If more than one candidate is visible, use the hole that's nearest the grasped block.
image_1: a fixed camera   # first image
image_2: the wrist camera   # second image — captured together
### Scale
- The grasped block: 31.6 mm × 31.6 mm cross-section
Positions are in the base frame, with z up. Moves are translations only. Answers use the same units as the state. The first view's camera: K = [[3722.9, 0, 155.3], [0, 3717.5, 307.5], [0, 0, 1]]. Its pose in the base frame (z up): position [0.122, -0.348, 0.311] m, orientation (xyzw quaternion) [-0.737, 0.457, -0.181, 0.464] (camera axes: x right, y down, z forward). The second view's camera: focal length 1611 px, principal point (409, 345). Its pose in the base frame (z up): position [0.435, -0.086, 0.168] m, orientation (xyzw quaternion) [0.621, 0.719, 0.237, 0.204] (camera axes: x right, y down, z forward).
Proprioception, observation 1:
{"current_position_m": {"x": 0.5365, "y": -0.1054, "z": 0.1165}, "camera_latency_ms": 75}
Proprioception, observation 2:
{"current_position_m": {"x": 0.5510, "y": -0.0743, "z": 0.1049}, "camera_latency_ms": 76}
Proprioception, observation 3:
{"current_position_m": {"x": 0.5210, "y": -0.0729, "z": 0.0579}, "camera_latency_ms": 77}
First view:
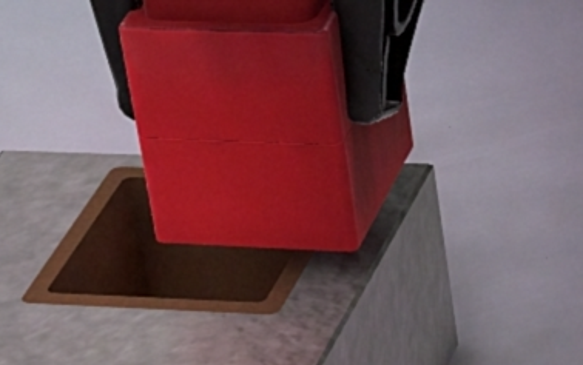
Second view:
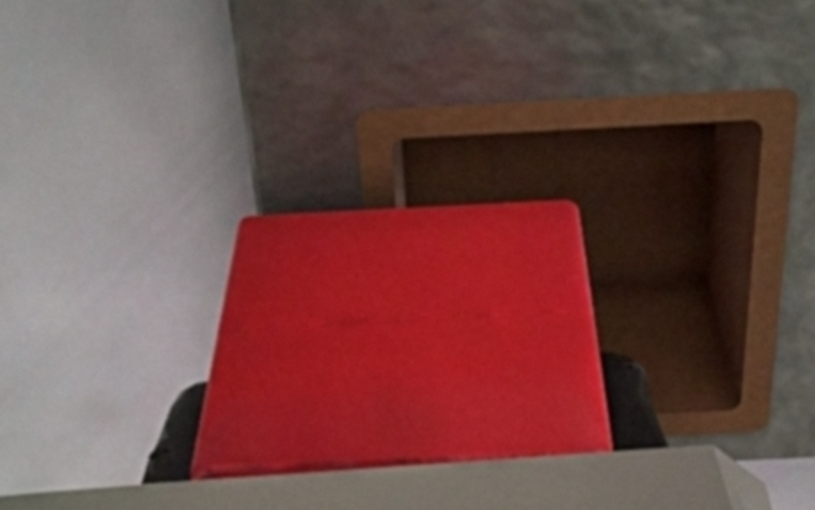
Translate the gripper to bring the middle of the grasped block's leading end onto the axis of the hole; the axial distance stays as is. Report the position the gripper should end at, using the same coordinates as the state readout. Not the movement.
{"x": 0.5165, "y": -0.0573, "z": 0.0579}

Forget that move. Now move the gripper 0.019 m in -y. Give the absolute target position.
{"x": 0.5210, "y": -0.0919, "z": 0.0579}

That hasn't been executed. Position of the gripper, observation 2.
{"x": 0.5510, "y": -0.0743, "z": 0.1049}
